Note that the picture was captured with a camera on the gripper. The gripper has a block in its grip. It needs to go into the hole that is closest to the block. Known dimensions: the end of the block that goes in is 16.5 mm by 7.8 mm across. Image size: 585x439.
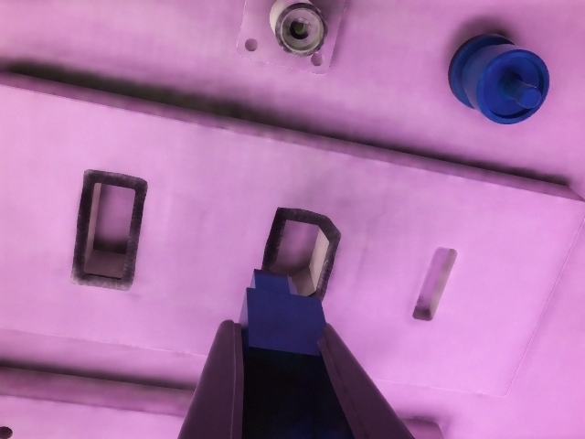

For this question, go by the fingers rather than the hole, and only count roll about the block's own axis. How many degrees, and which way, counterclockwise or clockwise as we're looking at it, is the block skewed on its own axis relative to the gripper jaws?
9 degrees clockwise
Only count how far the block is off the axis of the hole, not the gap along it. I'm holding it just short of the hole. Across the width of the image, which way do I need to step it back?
To the right.
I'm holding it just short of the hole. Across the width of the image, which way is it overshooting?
To the left.
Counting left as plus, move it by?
-8 mm
